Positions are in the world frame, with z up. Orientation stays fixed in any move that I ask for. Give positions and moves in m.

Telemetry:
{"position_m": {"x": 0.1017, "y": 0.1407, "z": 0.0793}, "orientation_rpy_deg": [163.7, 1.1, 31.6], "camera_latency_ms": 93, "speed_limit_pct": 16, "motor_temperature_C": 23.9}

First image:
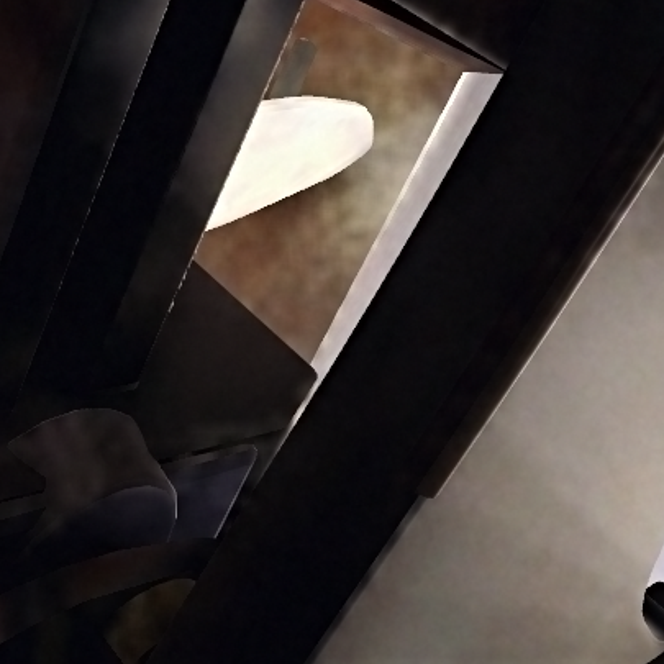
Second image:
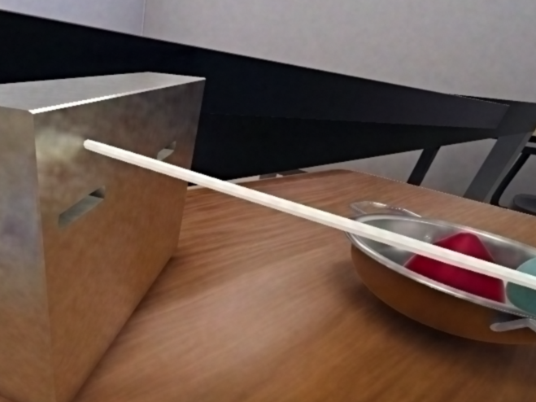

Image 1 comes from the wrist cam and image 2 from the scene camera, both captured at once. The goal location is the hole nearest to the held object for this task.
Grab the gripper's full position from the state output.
{"x": 0.1017, "y": 0.1407, "z": 0.0793}
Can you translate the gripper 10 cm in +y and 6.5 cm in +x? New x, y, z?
{"x": 0.1667, "y": 0.2407, "z": 0.0793}
